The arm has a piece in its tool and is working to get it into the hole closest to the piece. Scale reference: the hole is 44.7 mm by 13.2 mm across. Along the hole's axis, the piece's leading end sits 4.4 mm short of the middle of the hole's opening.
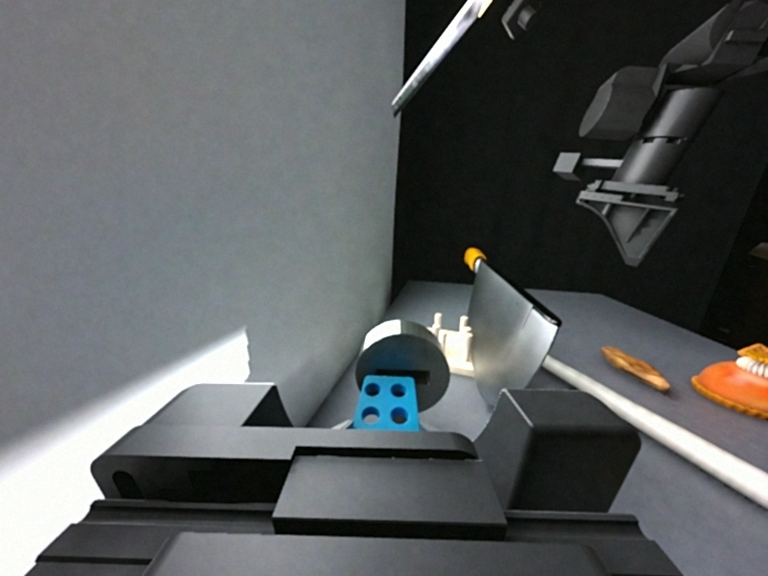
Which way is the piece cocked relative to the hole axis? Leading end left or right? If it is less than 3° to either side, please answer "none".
none
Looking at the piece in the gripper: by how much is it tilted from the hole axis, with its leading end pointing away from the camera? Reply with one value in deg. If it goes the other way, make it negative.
-10
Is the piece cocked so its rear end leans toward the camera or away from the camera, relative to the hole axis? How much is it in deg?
away, 10°
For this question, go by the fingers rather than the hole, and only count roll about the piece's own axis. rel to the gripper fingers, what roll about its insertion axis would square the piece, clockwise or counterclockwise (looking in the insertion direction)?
clockwise
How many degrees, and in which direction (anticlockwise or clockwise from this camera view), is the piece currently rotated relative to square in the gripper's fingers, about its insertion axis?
2°, anticlockwise
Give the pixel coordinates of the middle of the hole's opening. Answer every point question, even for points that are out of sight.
(402, 376)
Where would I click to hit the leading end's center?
(389, 379)
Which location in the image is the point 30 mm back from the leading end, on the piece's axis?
(387, 414)
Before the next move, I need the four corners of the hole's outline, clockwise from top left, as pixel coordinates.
(375, 369), (430, 370), (429, 384), (375, 382)
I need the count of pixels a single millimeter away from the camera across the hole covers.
1.1
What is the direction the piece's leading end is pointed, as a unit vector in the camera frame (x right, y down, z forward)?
[0.06, -0.42, 0.90]
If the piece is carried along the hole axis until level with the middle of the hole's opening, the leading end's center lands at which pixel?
(389, 376)
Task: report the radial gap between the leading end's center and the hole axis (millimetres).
11 mm
